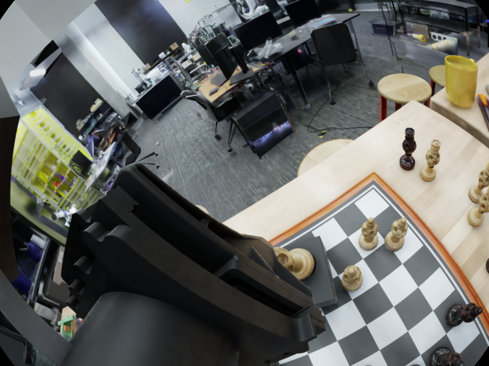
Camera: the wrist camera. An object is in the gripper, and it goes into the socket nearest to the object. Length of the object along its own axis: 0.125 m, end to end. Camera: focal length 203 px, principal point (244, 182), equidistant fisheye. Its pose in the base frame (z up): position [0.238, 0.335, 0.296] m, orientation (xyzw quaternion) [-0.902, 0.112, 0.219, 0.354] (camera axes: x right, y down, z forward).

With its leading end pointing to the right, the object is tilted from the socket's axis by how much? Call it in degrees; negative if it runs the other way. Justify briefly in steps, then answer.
Leading end at (299, 264)
30 mm back along its center line: (287, 264)
If it were straight, that would be at (292, 256)
The difference has a component of 5.6 px to the left
At about 0.96 px/mm, that's 5.6 / 0.96 = 5.8 mm
Its rear end leans asin(5.8 / 30) = 11° that way, so its leading end points to the right
Answer: 11

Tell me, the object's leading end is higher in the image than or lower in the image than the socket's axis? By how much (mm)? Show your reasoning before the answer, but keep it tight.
Leading end at (299, 264), socket at (299, 265)
Gap along the axis ≈ 7.6 mm
Pushed straight in, it lands at (301, 266)
Its miss has a component of 0.8 px toward the bottom of the picture
Scale that way ≈ 0.79 px/mm
Offset = 0.8 / 0.79 = 1.0 mm
Answer: Lower, 1.0 mm

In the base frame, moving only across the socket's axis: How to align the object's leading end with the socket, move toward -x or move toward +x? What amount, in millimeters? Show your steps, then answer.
Move to the right ≈ -2.7 mm, along [1.00, -0.05, 0.00]
Move toward the bottom of the picture ≈ -1.1 mm, along [-0.05, -1.00, 0.00]
x: -2.7 × 1.0 + -1.1 × -0.05 = -2.6 mm
Answer: -x, 2.6 mm

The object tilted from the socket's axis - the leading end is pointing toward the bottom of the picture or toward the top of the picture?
Up

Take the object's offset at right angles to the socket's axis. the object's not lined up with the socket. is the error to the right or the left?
to the right

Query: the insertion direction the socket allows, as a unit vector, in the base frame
[0.00, 0.00, -1.00]

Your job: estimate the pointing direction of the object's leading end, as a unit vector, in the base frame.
[0.21, 0.20, -0.96]
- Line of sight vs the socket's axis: 21 deg
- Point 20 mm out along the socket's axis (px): (294, 261)
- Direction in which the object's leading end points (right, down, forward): [0.63, 0.35, 0.70]
